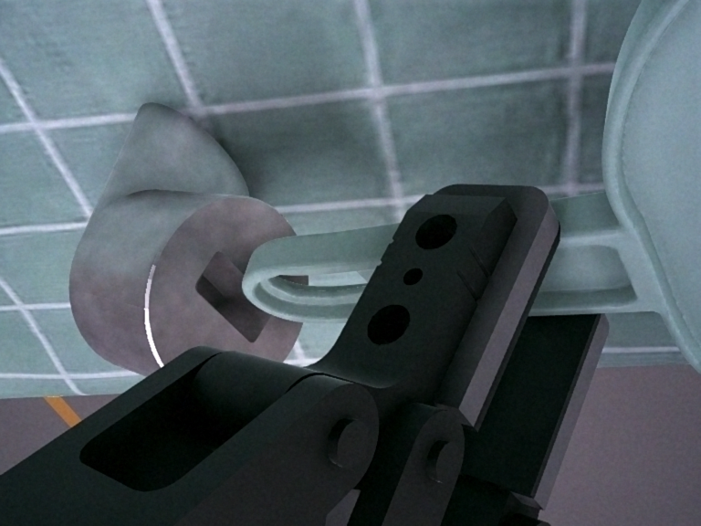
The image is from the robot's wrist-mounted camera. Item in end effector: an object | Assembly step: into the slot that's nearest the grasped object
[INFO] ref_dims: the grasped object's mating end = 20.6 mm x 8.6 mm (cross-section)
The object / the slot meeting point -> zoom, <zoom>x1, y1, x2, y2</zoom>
<zoom>150, 160, 390, 400</zoom>
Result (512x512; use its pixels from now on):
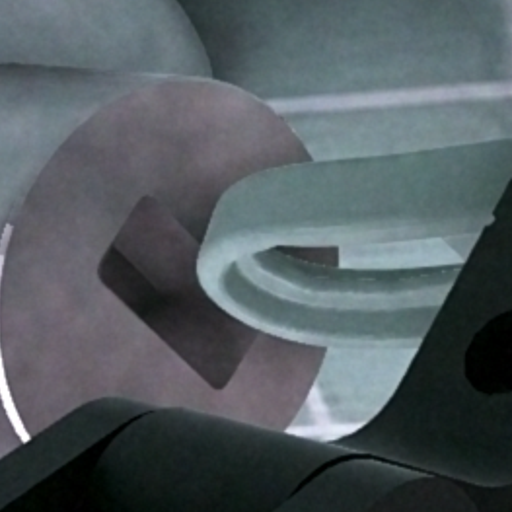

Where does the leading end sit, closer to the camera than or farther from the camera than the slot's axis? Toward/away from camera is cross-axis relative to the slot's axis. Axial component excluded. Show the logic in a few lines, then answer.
Leading end at [221, 268], slot at [184, 295]
Gap along the axis ≈ 3.3 mm
Pushed straight in, it lands at [200, 264]
Its miss has a component of 8.9 px farther from the camera
Scale that way ≈ 7.67 px/mm
Offset = 8.9 / 7.67 = 1.2 mm
Final answer: farther

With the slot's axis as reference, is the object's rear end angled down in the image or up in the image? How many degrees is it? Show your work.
Leading end at [221, 268]
20 mm back along its center line: [383, 252]
If it were straight, that would be at [361, 296]
The difference has a component of 47.8 px up in the image
At about 10.82 px/mm, that's 47.8 / 10.82 = 4.4 mm
Its rear end leans asin(4.4 / 20) = 13° that way, so its leading end points down in the image
Final answer: up, 13 degrees

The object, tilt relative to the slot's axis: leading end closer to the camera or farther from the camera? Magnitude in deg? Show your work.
If it were straight, the object would be seen about 41° from end-on
It's seen about 49° from end-on
Its rear end leans 49 - 41 = 8° farther from the camera, so its leading end points closer to the camera
Final answer: closer, 8 degrees

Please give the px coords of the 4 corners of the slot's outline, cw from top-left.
[147, 189], [269, 317], [219, 395], [89, 270]

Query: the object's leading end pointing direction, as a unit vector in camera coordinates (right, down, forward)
[-0.83, 0.09, 0.55]

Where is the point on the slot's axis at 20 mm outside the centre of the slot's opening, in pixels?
[320, 324]

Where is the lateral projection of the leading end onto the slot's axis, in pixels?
[205, 299]
